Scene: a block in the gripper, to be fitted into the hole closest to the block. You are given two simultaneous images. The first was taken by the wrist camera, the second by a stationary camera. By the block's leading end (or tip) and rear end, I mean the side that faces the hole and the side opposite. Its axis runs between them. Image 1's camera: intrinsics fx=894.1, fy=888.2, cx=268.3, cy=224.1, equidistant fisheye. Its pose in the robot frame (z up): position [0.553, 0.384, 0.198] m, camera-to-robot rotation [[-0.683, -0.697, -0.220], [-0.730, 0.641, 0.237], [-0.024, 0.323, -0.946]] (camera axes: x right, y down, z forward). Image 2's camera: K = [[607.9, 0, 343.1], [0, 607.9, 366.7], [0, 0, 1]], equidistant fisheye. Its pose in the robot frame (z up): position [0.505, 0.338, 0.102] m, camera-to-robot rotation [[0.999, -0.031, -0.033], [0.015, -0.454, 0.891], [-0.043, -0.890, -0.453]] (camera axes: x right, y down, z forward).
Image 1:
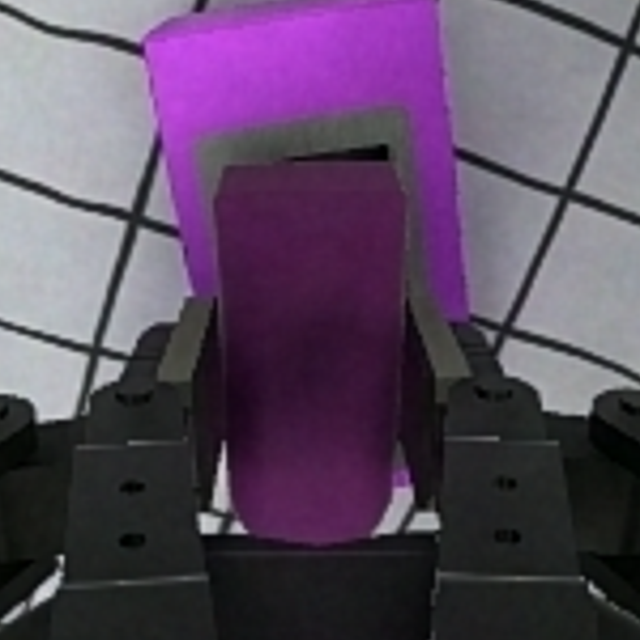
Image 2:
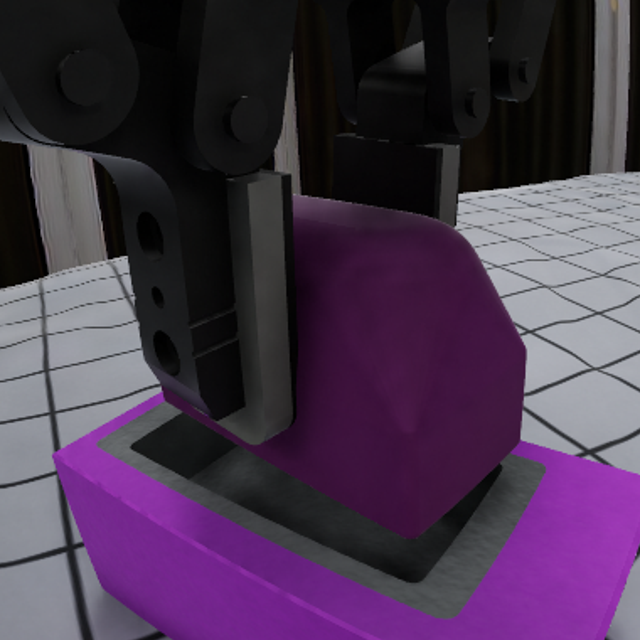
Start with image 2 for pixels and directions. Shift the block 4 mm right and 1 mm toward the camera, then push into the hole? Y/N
No. That move goes the wrong way. Turn the block 8° counterclockwise, as seen from its rear end. Shift the block 4 mm left and 1 mm toward the camera. Then guide it straight in.
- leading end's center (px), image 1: x=308, y=319
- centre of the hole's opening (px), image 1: x=328, y=313
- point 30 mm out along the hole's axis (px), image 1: x=335, y=388
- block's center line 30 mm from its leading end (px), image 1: x=310, y=402
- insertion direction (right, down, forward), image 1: [0.02, -0.32, 0.95]
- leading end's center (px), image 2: x=326, y=421
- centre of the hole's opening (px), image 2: x=305, y=458
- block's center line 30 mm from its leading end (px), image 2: x=314, y=255
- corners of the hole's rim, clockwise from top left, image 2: x=125, y=446, x=238, y=378, x=508, y=465, x=418, y=587
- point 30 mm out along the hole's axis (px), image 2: x=291, y=302
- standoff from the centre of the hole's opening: 7 mm
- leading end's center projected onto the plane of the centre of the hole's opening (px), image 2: x=328, y=452
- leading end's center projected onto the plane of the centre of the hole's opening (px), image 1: x=308, y=305
